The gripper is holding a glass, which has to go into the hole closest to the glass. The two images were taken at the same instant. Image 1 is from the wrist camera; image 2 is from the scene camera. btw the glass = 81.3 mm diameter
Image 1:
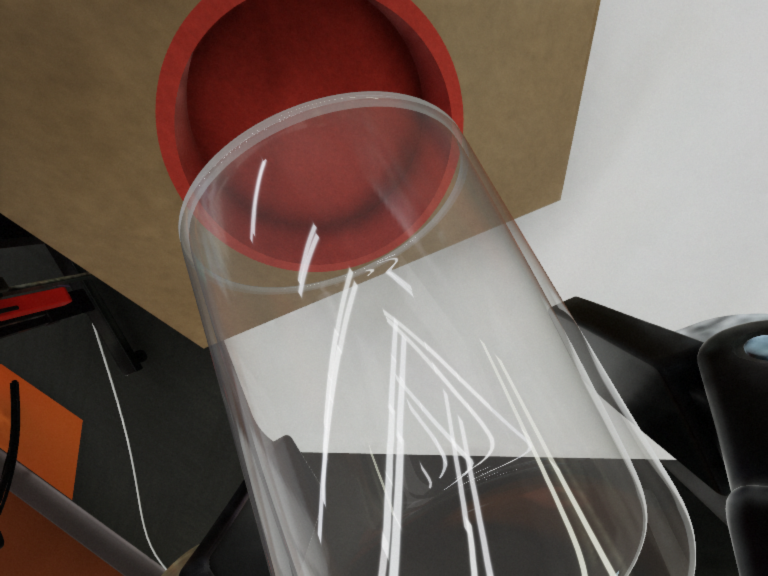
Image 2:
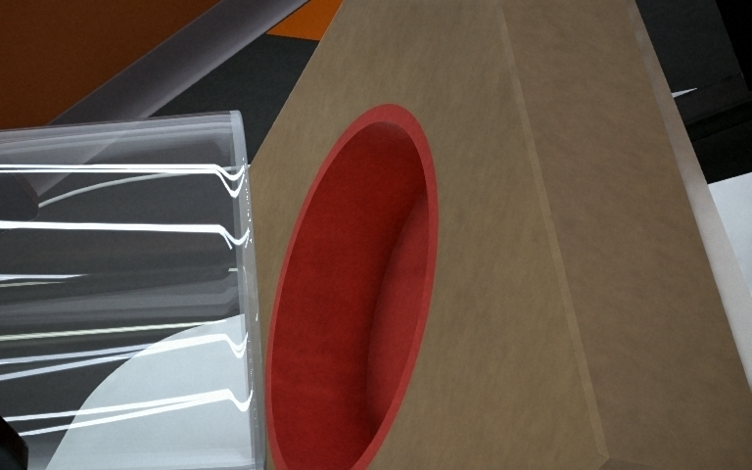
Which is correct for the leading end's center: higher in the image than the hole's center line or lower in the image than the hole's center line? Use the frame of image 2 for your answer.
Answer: Lower
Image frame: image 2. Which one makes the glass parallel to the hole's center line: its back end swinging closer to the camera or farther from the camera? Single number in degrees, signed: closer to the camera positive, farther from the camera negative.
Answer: 17
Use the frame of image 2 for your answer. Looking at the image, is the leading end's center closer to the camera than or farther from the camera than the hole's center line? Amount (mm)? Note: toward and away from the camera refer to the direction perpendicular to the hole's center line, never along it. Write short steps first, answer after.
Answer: Image 2: leading end at (253, 292), hole at (342, 301)
Image 1: leading end at (338, 220), hole at (330, 165)
Let g be the gap along the axis, d the offset away from image 2's camera, and s the offset downward in image 2
s ≈ 2.2 mm
In image 2 it looks 19.9 mm out along the axis: 0.93 g + 0.37 d = 19.9
In image 1 it looks -3.7 mm across the axis (right is positive): -0.64 d + 0.77 s = -3.7
Solving: g = 18.0 mm, d = 8.4 mm
=> 8.4 mm farther
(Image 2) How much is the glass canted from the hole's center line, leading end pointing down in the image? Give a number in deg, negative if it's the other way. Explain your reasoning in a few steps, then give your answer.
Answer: Leading end at (253, 292)
50 mm back along its center line: (25, 309)
If it were straight, that would be at (31, 244)
The difference has a component of 66.3 px down in the image
At about 4.67 px/mm, that's 66.3 / 4.67 = 14.2 mm
Its back end leans asin(14.2 / 50) = 16° that way, so its leading end points up in the image
=> -16
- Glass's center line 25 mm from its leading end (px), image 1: (370, 294)
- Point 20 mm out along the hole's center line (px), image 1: (342, 197)
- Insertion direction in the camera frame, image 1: [-0.29, -0.70, 0.65]
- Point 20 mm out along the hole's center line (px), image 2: (258, 283)
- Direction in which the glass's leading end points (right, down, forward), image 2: [0.99, -0.07, 0.11]
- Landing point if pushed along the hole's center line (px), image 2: (326, 308)
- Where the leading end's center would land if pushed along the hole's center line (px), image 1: (328, 190)
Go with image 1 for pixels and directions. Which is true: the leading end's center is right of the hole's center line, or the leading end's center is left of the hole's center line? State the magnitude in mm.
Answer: 3.4 mm left
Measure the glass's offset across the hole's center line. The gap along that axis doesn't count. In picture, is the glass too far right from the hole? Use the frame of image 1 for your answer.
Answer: No
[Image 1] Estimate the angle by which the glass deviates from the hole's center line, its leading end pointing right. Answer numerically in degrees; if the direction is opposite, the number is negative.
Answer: -3
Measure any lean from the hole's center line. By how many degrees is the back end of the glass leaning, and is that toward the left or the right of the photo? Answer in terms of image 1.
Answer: 3°, toward the right.
